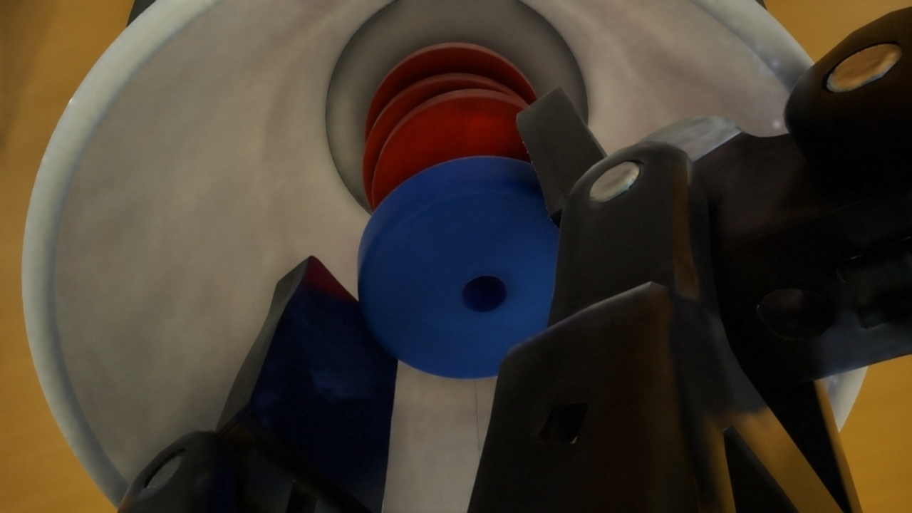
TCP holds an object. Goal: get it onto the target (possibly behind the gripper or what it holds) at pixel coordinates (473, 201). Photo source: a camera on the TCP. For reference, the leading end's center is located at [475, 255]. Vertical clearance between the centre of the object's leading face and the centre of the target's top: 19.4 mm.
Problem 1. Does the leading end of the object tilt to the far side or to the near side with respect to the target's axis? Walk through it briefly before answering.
If it were straight, the object would be seen about 24° from end-on
It's seen about 37° from end-on
Its tail end leans 37 - 24 = 13° to the far side, so its leading end points to the near side
=> Near side

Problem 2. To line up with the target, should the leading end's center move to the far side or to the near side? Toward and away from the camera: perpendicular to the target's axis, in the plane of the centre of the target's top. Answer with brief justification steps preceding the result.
Leading end at [475, 255], target at [473, 201]
Gap along the axis ≈ 19.4 mm
Pushed straight on, it lands at [473, 212]
Its miss has a component of 11.6 px to the far side
Scale that way ≈ 5.19 px/mm
Offset = 11.6 / 5.19 = 2.2 mm
=> Near side

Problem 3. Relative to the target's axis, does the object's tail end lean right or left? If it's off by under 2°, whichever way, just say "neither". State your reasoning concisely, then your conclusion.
Leading end at [475, 255]
10 mm back along its center line: [484, 295]
If it were straight, that would be at [476, 283]
The difference has a component of 7.9 px right
At about 6.81 px/mm, that's 7.9 / 6.81 = 1.2 mm
Its tail end leans asin(1.2 / 10) = 7° that way, so its leading end points left
=> Right

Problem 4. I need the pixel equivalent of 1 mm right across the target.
5.5

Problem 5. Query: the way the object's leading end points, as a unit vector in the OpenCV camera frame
[-0.12, -0.58, 0.81]

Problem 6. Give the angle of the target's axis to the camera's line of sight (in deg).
20°
